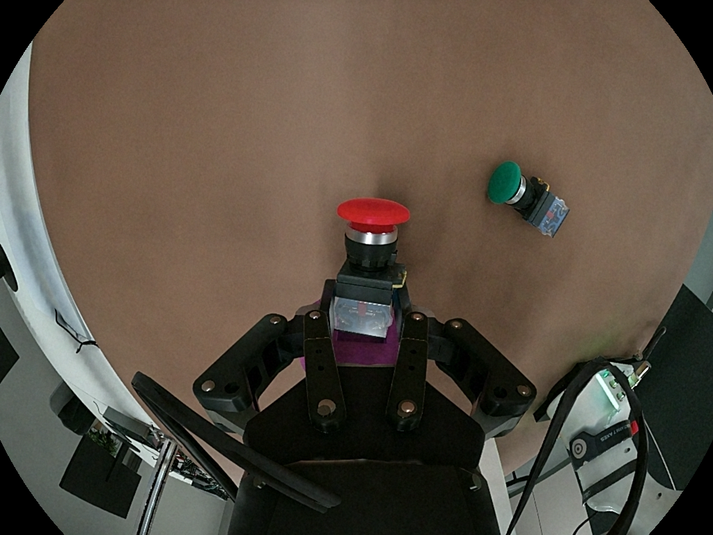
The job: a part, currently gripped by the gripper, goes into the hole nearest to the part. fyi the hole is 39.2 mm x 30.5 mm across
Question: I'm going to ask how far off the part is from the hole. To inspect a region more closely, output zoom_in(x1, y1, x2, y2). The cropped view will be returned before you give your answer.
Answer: zoom_in(170, 90, 490, 410)
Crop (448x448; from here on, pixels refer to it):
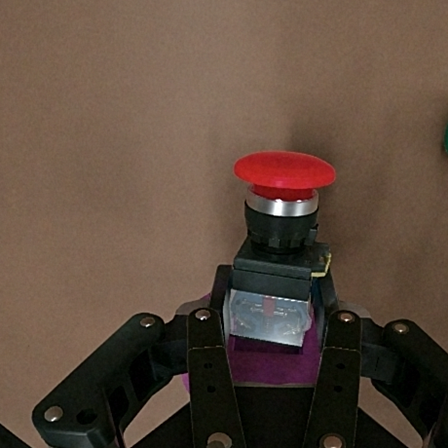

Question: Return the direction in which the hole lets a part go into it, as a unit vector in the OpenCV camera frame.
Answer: [-0.06, 0.86, 0.51]

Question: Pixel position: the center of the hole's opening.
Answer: [268, 333]

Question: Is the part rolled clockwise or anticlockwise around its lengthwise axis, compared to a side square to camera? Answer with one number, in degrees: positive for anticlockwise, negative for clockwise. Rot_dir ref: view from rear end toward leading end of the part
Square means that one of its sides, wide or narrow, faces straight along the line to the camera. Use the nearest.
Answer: -7

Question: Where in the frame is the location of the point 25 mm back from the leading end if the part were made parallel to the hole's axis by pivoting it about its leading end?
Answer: [275, 283]

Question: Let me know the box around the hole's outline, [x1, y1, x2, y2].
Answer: [231, 314, 303, 355]

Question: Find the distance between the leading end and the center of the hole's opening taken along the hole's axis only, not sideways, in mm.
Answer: 30.0

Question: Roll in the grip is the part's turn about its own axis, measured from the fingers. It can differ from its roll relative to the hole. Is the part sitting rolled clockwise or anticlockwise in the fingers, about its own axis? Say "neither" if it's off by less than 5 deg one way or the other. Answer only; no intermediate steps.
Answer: Clockwise

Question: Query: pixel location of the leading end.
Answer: [270, 326]

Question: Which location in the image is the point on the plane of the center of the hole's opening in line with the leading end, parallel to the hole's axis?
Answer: [266, 368]

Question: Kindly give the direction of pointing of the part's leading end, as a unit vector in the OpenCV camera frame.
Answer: [-0.06, 0.89, 0.44]

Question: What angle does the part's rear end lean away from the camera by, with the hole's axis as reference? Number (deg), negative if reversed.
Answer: 4

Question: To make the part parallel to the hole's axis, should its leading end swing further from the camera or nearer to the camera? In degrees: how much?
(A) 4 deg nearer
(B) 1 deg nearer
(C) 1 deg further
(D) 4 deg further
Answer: D

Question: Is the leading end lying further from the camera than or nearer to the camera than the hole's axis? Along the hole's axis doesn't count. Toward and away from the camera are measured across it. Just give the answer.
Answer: Nearer

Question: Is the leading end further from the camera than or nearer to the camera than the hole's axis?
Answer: Nearer

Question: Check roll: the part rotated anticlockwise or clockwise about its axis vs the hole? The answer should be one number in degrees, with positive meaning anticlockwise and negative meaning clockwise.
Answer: -10
